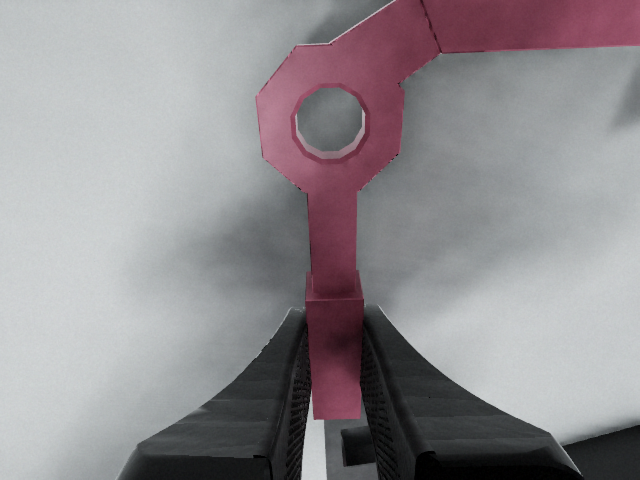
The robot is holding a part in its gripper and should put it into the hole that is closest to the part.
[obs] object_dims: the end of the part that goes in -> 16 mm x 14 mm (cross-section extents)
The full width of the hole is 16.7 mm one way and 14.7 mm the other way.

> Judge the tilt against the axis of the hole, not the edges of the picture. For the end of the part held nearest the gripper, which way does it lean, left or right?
right
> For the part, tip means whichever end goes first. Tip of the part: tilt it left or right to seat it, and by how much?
Right by 8°
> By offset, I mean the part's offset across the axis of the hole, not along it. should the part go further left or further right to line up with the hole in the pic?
further right
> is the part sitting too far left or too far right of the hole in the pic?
too far left
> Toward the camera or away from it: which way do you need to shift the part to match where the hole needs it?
Toward
